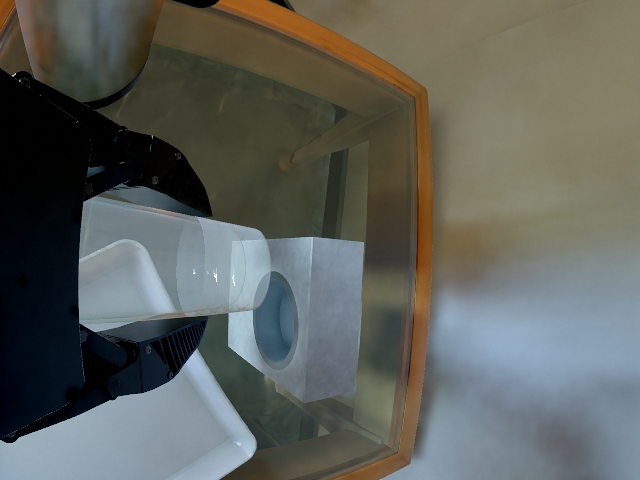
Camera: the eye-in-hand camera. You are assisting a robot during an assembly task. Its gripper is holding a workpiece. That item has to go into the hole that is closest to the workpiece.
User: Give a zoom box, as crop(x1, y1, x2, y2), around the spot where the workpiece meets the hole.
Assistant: crop(50, 100, 360, 410)
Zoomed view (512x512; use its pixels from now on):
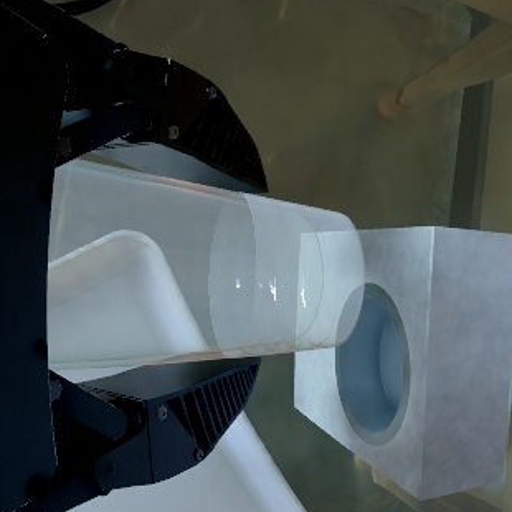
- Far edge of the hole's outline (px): (339, 360)
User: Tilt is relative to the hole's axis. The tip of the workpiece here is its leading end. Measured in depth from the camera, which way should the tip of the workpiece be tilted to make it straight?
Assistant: Toward the camera
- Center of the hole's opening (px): (367, 364)
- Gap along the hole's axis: 17.6 mm
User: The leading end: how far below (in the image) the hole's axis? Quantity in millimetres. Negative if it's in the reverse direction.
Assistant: -32.0
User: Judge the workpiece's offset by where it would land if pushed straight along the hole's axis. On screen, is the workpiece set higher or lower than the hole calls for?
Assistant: higher
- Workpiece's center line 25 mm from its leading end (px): (268, 276)
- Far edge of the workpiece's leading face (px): (304, 284)
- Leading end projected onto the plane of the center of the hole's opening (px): (375, 281)
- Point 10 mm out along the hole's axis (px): (344, 365)
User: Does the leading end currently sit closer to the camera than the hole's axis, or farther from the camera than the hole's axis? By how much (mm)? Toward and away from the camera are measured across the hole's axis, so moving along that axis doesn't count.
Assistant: 7.6 mm closer
